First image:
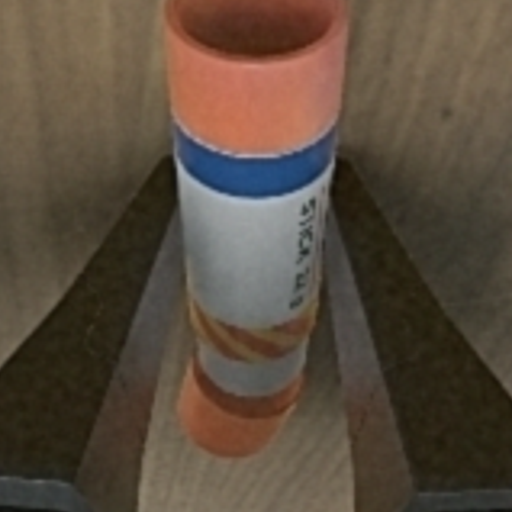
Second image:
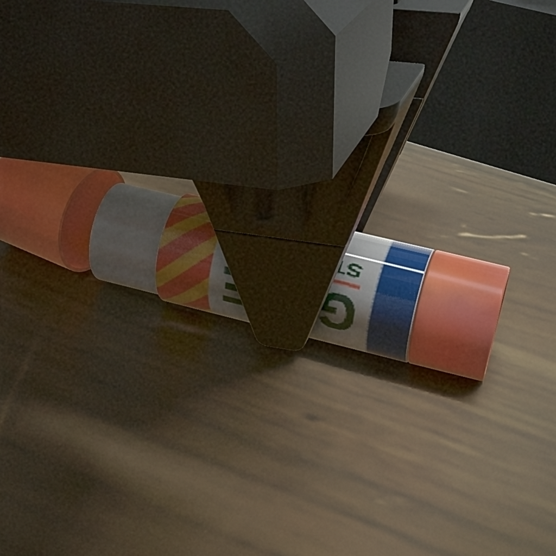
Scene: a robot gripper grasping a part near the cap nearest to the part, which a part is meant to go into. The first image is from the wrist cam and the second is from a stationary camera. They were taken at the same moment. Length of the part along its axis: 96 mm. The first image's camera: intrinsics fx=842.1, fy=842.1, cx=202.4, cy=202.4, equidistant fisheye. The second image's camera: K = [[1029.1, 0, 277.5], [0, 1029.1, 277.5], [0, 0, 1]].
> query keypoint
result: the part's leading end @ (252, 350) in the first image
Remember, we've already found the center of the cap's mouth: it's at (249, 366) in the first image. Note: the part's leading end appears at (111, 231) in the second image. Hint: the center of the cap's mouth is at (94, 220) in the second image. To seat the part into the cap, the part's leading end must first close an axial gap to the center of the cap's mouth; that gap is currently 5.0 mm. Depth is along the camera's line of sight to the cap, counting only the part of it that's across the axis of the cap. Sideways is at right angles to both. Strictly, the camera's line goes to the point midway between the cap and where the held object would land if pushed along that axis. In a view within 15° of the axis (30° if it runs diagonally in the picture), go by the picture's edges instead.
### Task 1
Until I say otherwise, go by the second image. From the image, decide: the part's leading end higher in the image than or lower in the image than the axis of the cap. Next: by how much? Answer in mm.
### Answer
lower, 1.1 mm
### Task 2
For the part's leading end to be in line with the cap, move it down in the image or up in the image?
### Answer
up
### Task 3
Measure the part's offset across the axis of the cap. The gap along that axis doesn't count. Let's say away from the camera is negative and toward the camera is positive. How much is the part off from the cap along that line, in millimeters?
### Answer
-1.2 mm
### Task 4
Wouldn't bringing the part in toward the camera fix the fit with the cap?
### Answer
Yes
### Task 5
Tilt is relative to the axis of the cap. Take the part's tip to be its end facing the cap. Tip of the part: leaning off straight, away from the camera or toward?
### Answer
Toward
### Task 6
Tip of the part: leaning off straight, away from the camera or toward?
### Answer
Toward
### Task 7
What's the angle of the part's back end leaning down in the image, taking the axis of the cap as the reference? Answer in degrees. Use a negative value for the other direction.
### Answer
-7
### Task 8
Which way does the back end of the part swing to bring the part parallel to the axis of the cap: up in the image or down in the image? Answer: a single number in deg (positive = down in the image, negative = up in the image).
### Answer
7
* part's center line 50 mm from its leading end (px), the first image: (254, 210)
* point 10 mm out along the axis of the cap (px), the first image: (258, 345)
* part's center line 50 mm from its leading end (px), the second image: (303, 277)
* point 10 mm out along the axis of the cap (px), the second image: (126, 232)
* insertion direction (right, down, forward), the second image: [-0.86, -0.33, 0.38]
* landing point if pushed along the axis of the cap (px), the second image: (95, 225)
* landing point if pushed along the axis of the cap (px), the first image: (247, 360)
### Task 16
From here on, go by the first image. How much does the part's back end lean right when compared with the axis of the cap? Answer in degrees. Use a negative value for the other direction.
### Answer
-11
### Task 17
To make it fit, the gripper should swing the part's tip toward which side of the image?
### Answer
Left
